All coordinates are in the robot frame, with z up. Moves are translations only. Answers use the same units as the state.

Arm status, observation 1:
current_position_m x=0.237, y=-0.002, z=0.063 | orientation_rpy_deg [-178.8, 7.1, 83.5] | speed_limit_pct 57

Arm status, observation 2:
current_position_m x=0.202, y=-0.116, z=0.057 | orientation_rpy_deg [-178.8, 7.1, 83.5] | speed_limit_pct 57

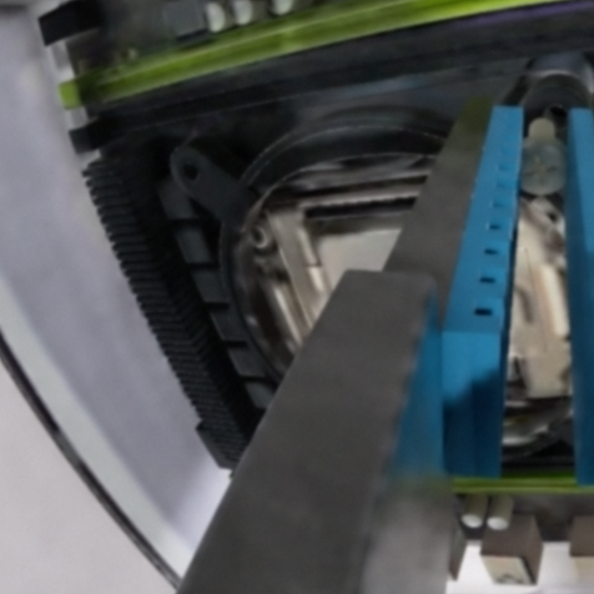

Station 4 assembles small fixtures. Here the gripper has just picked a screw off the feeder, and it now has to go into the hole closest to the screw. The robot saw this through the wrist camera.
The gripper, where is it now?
x=0.202, y=-0.116, z=0.057
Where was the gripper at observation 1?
x=0.237, y=-0.002, z=0.063
